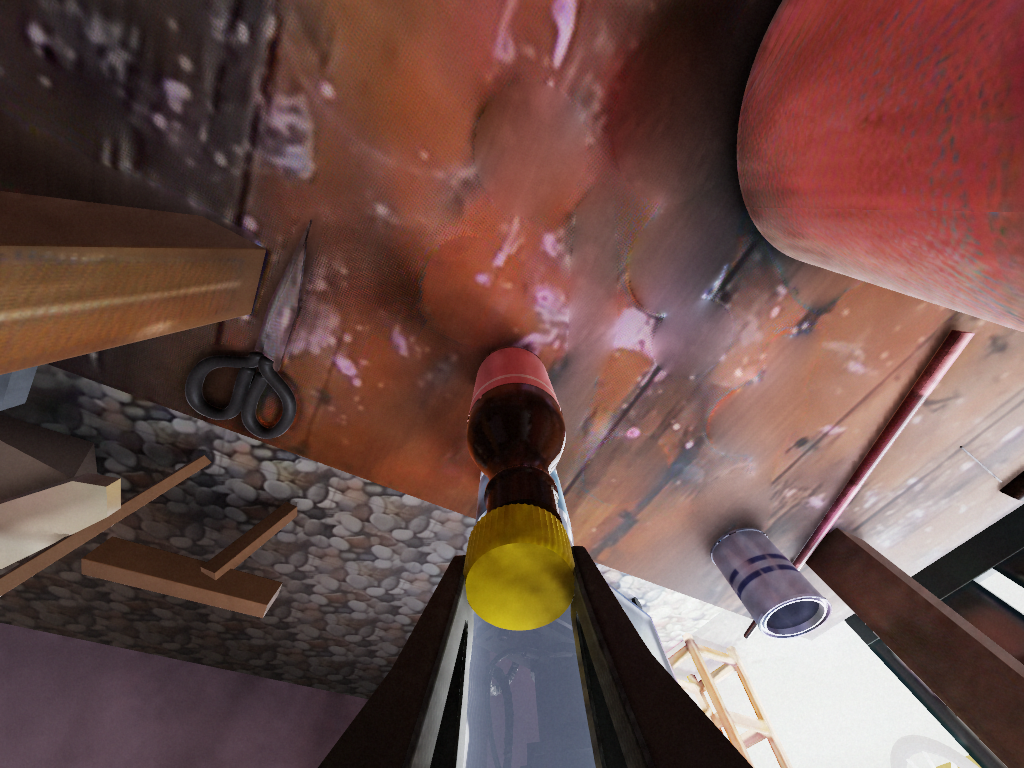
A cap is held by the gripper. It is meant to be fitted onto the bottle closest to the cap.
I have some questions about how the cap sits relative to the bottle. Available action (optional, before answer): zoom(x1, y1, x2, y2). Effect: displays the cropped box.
zoom(430, 480, 580, 630)
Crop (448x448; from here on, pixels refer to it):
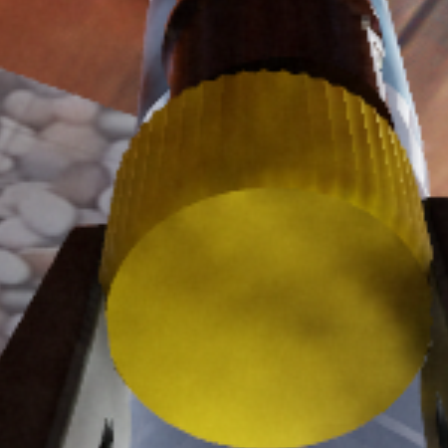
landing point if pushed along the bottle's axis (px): (261, 150)

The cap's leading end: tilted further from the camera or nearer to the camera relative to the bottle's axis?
further

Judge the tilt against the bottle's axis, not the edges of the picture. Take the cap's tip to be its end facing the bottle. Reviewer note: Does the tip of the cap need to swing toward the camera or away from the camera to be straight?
The tip needs to swing 8.8° toward the camera.
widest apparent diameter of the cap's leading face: 303 px
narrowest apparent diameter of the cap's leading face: 250 px
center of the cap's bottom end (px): (264, 200)

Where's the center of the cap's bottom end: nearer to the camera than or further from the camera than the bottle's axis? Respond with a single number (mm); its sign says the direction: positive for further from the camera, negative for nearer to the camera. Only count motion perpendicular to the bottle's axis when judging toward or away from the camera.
0.5

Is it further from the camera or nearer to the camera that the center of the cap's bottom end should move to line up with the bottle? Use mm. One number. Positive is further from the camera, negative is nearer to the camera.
-0.5
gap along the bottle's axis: 6.2 mm
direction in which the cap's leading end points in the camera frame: [-0.01, -0.25, 0.97]
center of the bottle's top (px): (280, 145)

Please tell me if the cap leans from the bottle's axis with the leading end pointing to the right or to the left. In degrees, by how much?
right, 0.7°

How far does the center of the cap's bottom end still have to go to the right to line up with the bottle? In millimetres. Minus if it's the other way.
2.1
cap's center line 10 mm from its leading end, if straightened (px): (270, 297)
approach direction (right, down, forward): [-0.03, -0.40, 0.92]
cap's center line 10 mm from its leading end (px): (268, 285)
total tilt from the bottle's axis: 8.8°
